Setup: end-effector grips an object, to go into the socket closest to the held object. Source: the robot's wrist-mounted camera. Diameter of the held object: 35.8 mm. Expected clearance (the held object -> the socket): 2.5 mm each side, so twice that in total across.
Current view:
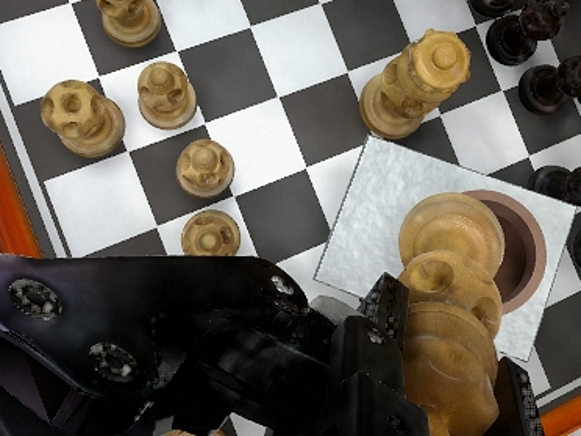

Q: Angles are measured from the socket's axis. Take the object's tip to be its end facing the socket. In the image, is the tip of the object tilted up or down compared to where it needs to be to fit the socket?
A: up
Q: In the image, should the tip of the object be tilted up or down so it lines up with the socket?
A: down
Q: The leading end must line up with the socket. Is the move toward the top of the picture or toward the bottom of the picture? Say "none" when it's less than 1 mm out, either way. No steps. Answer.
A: Down
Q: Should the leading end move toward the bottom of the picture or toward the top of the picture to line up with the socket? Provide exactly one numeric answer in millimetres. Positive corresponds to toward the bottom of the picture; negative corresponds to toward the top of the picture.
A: 2.2
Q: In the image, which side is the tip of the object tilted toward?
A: Right
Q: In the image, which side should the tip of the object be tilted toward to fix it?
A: Left
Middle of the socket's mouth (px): (482, 252)
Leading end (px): (451, 241)
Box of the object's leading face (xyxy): [399, 191, 504, 289]
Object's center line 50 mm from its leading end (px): (443, 307)
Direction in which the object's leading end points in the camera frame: [0.15, -0.21, 0.97]
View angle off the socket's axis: 4°
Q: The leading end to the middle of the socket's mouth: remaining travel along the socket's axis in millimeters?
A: Unclear when looking along the axis: probably 21 to 50 mm. A look from the side would help.
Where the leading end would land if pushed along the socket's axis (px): (451, 246)
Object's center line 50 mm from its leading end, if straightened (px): (451, 228)
